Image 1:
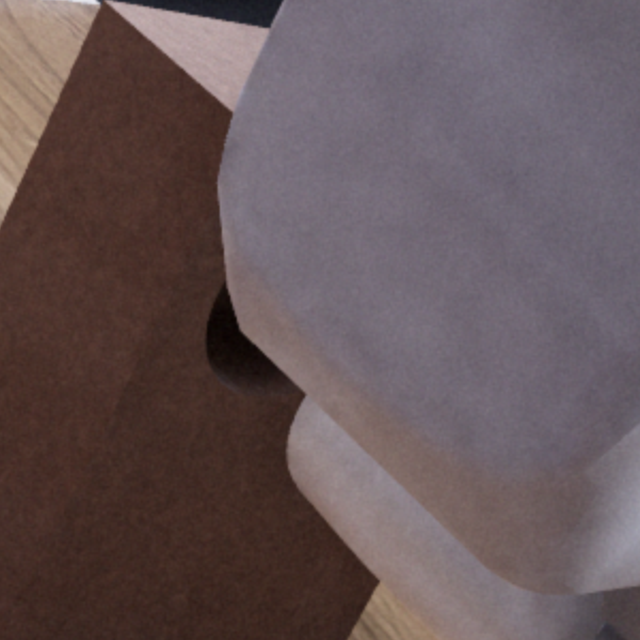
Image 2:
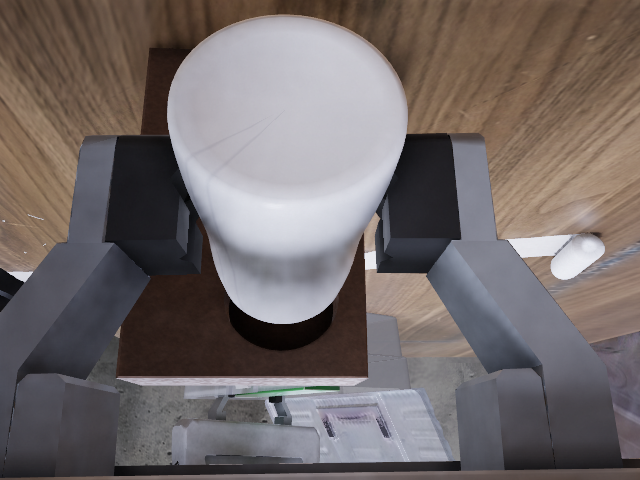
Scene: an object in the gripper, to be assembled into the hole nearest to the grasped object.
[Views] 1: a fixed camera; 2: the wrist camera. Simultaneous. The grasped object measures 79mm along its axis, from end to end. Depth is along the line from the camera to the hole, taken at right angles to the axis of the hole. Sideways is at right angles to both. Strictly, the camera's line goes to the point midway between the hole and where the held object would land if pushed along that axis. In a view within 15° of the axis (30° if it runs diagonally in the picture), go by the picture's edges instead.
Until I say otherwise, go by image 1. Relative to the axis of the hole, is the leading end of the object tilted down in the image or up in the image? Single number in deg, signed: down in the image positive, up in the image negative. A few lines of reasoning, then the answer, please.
Leading end at x=386, y=405
30 mm back along its center line: x=552, y=567
If it were straight, that would be at x=554, y=565
The difference has a component of 3.1 px down in the image
At about 9.02 px/mm, that's 3.1 / 9.02 = 0.3 mm
Its tail end leans asin(0.3 / 30) = 1° that way, so its leading end points up in the image
Answer: -1
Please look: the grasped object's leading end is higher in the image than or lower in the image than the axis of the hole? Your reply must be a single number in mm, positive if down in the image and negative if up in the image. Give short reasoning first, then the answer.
Leading end at x=386, y=405, hole at x=311, y=299
Gap along the axis ≈ 17.7 mm
Pushed straight in, it lands at x=298, y=321
Its miss has a component of 24.9 px down in the image
Scale that way ≈ 7.97 px/mm
Offset = 24.9 / 7.97 = 3.1 mm
Answer: +3.1
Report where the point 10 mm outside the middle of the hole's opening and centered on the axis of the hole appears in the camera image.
x=360, y=345
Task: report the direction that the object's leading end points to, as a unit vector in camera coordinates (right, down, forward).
[-0.49, -0.52, 0.70]
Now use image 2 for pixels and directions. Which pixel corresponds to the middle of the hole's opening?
x=281, y=297
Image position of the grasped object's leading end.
x=283, y=269
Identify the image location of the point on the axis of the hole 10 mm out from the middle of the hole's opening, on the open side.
x=282, y=289
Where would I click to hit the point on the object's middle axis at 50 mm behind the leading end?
x=285, y=193
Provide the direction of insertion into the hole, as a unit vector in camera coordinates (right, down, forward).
[-0.07, 0.31, 0.95]
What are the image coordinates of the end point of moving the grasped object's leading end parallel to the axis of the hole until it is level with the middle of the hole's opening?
x=282, y=285
